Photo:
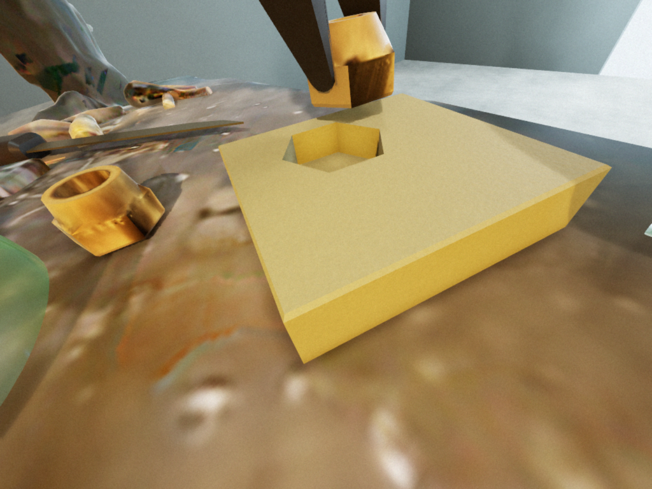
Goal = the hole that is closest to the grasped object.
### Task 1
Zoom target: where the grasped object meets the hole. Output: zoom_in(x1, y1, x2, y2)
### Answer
zoom_in(210, 0, 430, 220)
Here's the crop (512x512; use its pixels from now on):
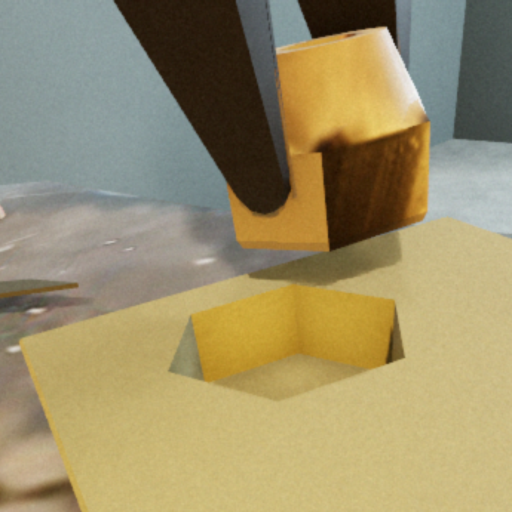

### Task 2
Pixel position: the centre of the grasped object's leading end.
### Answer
(331, 220)

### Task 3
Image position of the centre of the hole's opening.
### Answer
(286, 333)

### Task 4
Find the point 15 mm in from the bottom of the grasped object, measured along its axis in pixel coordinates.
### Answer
(320, 79)

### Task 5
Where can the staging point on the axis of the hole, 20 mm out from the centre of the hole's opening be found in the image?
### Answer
(270, 150)

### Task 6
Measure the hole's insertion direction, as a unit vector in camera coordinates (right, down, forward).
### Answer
[0.11, 0.69, 0.72]

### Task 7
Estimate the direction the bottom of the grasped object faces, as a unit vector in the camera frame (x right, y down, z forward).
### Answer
[0.16, 0.71, 0.69]

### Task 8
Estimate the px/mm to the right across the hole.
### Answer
7.6

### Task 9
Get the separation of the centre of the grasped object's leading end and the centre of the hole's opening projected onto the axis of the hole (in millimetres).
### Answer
9 mm

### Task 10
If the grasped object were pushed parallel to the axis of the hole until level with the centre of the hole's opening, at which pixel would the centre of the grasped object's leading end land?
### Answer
(333, 285)

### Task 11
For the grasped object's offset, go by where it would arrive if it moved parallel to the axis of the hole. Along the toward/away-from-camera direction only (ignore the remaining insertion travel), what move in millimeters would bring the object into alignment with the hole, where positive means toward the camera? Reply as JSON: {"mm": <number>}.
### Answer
{"mm": 15}

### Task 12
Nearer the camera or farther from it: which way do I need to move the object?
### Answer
Nearer the camera.

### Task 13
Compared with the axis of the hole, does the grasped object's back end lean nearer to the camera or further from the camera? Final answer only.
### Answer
Further

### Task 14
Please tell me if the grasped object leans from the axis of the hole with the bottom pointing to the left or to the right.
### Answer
Right

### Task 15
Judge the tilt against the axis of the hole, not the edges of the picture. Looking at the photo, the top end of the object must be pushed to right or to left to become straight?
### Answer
right
